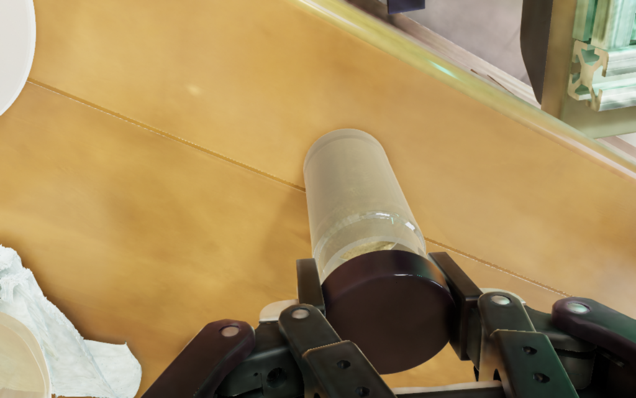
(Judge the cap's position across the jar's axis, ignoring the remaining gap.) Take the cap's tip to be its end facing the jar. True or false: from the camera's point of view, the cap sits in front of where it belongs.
False
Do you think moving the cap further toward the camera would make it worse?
No
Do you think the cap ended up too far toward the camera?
No
